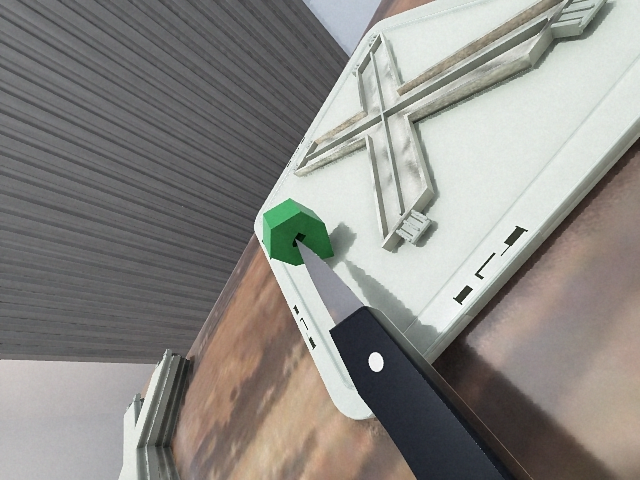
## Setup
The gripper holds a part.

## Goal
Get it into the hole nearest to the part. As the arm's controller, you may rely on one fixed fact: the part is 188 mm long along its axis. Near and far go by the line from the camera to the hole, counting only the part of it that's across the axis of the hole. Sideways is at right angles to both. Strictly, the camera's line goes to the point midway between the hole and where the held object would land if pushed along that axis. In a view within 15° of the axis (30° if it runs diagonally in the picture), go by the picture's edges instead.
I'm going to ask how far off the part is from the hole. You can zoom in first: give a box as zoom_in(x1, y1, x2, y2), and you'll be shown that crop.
zoom_in(240, 180, 340, 280)
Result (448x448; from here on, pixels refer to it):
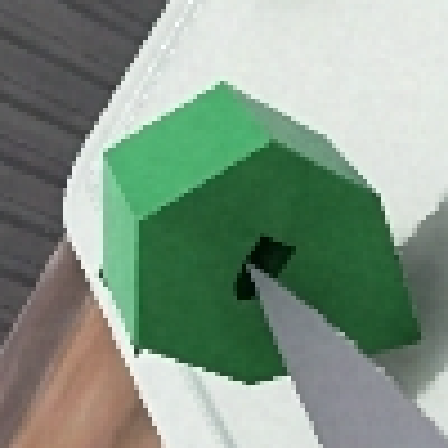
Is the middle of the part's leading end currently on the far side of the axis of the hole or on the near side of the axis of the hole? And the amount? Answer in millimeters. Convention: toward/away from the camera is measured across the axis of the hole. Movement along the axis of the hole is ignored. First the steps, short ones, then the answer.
Leading end at (249,264), hole at (259,272)
Gap along the axis ≈ 0.4 mm
Pushed straight in, it lands at (248,263)
Its miss has a component of 13.6 px to the near side
Scale that way ≈ 5.7 px/mm
Offset = 13.6 / 5.7 = 2.4 mm
=> 2.4 mm to the near side
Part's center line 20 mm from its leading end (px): (301,341)
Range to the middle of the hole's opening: 15.5 cm
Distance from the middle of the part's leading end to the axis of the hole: 2.5 mm
